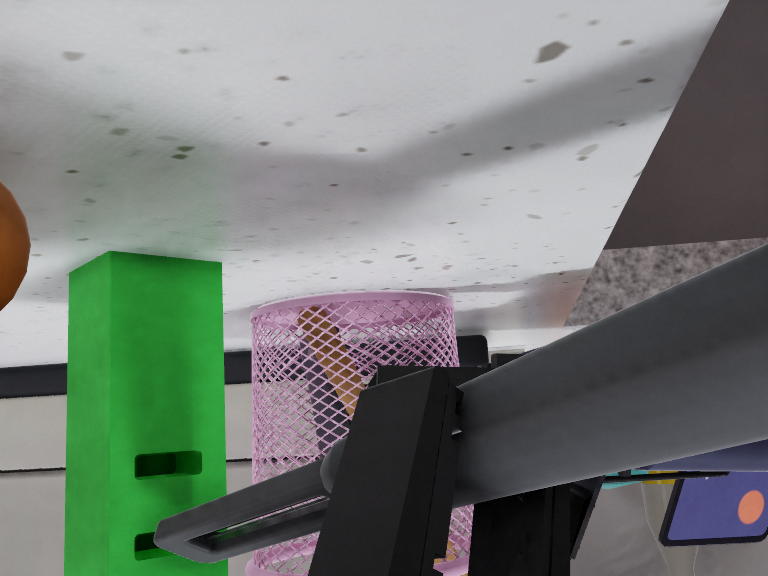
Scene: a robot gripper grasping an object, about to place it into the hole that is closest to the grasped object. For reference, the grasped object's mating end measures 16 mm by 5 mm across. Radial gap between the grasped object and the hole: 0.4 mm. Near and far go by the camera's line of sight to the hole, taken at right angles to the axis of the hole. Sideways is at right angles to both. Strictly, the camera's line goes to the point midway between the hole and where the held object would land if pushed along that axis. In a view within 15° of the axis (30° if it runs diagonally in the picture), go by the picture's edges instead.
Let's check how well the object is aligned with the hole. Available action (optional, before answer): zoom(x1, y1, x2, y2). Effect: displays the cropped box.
zoom(70, 306, 340, 576)
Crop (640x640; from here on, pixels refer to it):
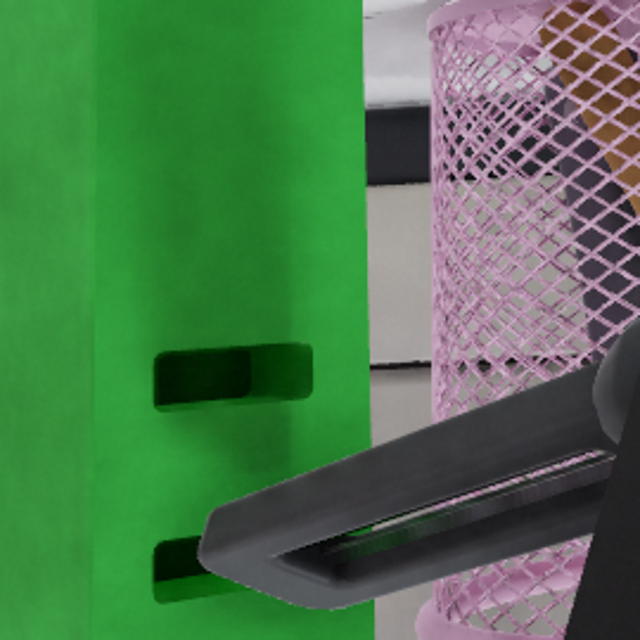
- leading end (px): (258, 565)
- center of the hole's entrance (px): (236, 560)
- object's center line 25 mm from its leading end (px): (417, 512)
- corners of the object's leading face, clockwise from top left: (202, 514), (325, 564), (312, 615), (186, 566)
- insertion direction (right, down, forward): [-0.65, 0.17, 0.74]
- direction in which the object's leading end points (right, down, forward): [-0.71, 0.39, 0.59]
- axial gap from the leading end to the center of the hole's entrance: 4.9 mm
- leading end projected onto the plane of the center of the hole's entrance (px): (235, 561)
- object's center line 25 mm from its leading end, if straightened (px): (390, 589)
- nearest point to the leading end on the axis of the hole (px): (259, 564)
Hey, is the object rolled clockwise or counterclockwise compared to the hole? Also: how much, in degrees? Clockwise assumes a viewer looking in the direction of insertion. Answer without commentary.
26.5° clockwise
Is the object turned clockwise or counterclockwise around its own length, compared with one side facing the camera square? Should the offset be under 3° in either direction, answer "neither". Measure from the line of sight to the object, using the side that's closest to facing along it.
clockwise
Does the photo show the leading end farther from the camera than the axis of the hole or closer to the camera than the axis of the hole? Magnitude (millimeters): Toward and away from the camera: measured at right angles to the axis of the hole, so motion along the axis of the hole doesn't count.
0.1 mm closer
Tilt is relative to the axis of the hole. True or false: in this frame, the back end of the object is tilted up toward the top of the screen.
True
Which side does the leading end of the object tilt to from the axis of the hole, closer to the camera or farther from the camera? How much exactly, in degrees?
3.3° closer
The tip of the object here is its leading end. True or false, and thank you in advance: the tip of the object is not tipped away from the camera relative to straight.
True
